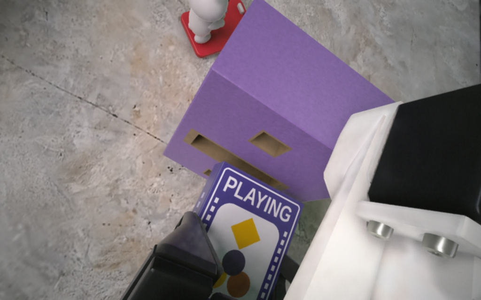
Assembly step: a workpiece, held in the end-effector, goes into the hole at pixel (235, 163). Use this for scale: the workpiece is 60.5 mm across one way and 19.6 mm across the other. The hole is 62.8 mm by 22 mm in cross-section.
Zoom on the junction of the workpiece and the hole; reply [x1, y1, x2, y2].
[120, 50, 370, 300]
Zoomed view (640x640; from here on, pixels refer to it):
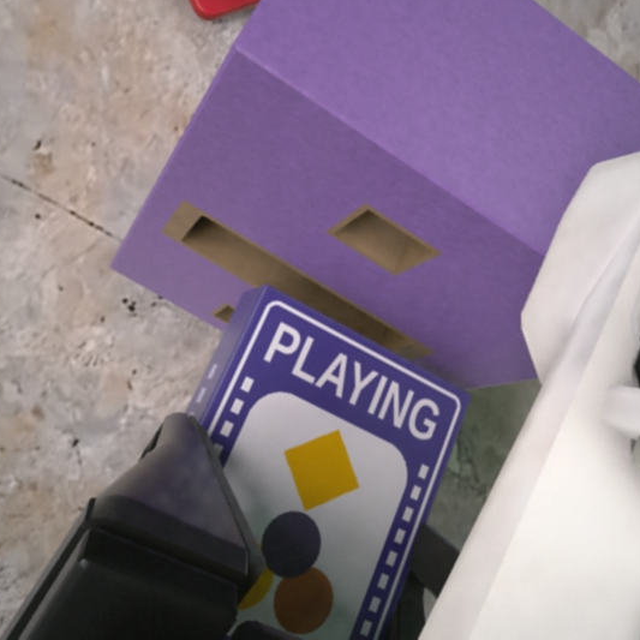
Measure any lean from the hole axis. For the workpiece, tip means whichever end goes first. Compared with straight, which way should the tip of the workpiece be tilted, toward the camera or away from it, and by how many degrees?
Away from the camera, 7°
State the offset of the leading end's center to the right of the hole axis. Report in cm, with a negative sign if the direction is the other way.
1.95
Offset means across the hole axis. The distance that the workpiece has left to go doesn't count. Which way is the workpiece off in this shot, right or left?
It's off to the right.
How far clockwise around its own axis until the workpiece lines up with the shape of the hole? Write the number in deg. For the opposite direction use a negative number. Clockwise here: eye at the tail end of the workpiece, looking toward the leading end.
-1
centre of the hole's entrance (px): (296, 291)
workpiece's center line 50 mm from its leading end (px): (275, 538)
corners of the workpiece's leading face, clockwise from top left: (243, 290), (266, 282), (473, 394), (432, 392)
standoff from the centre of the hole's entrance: 0.61 cm
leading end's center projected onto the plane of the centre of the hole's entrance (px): (366, 321)
